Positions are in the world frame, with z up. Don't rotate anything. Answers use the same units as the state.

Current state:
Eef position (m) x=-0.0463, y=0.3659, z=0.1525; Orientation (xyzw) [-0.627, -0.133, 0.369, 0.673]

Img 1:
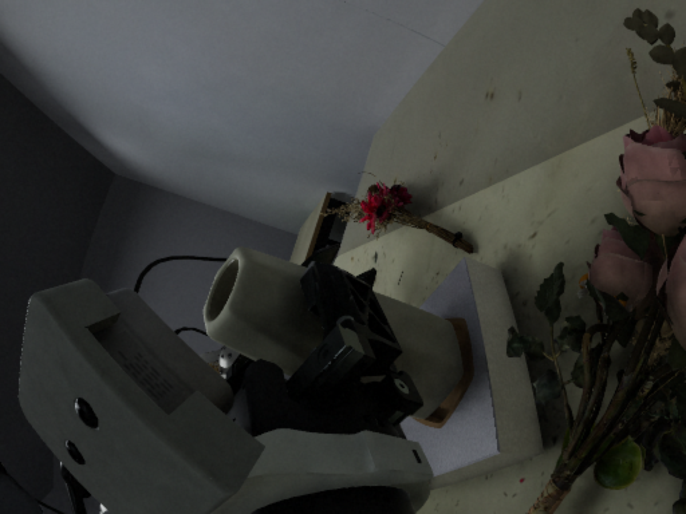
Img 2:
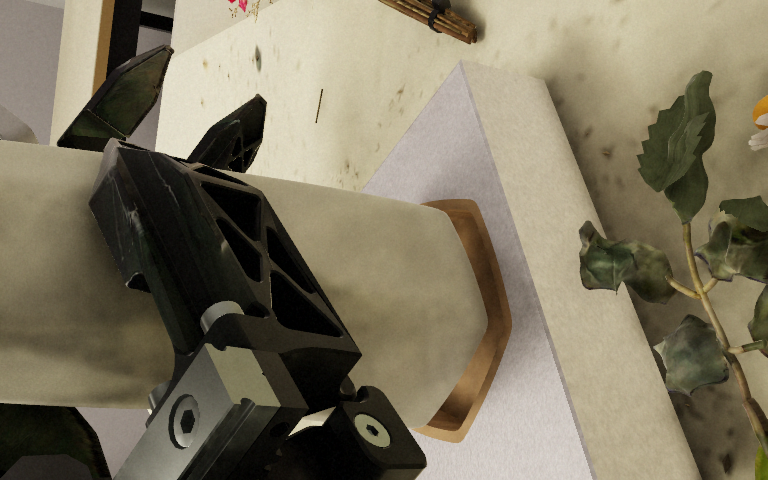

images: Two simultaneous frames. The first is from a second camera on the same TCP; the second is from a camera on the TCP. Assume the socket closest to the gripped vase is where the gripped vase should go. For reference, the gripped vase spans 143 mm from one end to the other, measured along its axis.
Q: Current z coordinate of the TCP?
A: 0.1525

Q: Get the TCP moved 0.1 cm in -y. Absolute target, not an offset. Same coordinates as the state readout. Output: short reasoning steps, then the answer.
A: Now at x=-0.0463, y=0.3659, z=0.1525
Move by x=0.0000, y=-0.0010, z=0.0000
x: -0.0463 + 0.0000 = -0.0463
y: 0.3659 - 0.0010 = 0.3649
z: 0.1525 + 0.0000 = 0.1525
Answer: x=-0.0463, y=0.3649, z=0.1525

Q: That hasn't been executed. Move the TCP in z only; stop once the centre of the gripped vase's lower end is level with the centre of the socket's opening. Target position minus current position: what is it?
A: x=0.0000, y=0.0000, z=-0.0149
